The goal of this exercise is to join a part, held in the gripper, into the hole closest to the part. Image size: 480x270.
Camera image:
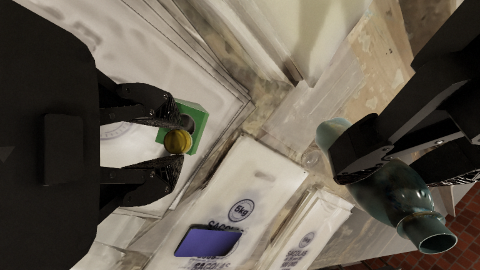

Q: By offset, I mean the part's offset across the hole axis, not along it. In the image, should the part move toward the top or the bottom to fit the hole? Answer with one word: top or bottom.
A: top
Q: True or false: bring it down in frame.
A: False
